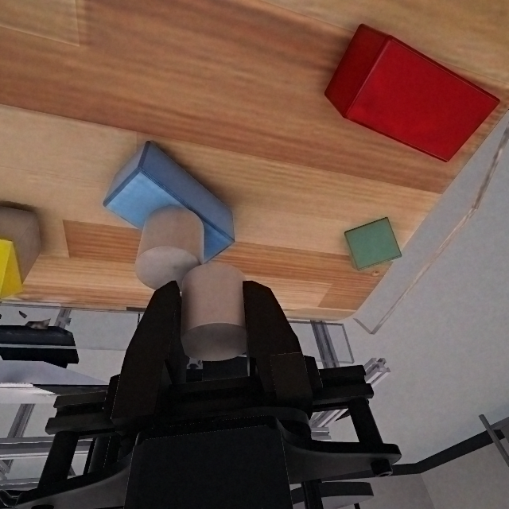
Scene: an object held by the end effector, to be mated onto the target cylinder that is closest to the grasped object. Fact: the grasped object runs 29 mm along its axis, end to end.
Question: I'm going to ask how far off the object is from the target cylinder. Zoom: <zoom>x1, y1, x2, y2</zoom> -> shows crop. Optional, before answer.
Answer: <zoom>140, 160, 370, 390</zoom>
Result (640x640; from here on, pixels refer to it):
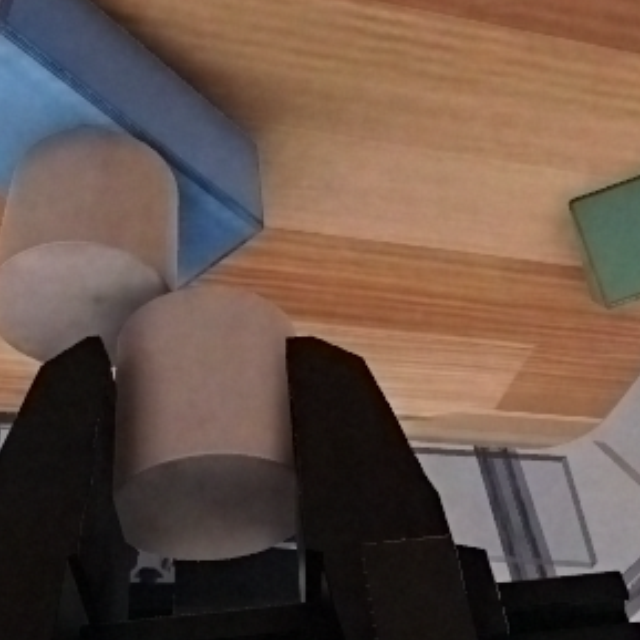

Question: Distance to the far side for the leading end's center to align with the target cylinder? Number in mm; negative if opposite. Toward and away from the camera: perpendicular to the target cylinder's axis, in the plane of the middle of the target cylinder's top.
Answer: -4.3

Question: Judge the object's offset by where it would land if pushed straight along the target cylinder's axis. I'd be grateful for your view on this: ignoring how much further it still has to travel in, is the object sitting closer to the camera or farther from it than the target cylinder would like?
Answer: farther

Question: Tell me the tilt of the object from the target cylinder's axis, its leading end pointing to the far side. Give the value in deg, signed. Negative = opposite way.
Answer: -1

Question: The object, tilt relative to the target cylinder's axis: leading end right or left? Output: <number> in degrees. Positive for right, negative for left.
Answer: 0
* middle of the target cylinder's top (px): [82, 312]
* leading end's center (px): [208, 345]
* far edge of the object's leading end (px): [201, 399]
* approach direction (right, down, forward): [-0.11, -0.69, 0.72]
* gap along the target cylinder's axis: 2.4 mm
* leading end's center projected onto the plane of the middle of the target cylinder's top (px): [208, 334]
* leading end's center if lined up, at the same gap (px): [81, 323]
